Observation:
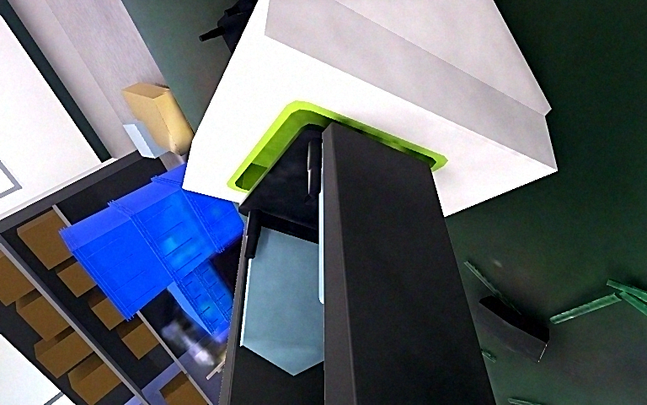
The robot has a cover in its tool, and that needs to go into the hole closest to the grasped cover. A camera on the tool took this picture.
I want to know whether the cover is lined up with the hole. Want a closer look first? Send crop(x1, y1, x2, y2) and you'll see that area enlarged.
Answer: crop(200, 0, 570, 370)
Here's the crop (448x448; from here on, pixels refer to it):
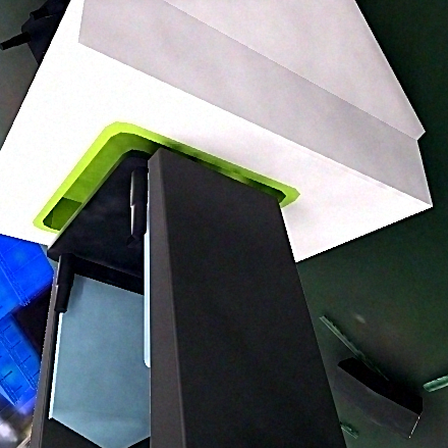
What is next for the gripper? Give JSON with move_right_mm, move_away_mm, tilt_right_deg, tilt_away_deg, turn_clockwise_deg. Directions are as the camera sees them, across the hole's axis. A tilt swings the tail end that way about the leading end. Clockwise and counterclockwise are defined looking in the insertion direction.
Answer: {"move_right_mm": -0.1, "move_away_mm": 0.1, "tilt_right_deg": -1, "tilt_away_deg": 10, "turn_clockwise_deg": -2}
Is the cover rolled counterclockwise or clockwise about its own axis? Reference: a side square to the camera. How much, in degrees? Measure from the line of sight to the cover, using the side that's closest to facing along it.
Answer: 32° clockwise
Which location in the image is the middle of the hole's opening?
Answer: (154, 211)
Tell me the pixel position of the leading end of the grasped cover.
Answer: (154, 232)
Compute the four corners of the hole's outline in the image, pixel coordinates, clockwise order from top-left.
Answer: (118, 127), (292, 195), (175, 261), (38, 225)
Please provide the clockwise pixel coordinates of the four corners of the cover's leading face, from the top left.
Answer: (130, 142), (279, 214), (169, 290), (44, 248)
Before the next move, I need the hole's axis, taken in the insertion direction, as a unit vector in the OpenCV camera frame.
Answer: [0.04, -0.91, 0.41]
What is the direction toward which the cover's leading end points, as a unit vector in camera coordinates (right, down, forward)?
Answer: [0.03, -0.83, 0.56]
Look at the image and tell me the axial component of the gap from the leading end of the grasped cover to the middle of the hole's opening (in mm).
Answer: 6
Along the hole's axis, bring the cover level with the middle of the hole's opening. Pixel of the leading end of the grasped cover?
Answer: (155, 211)
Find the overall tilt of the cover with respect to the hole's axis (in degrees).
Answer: 10
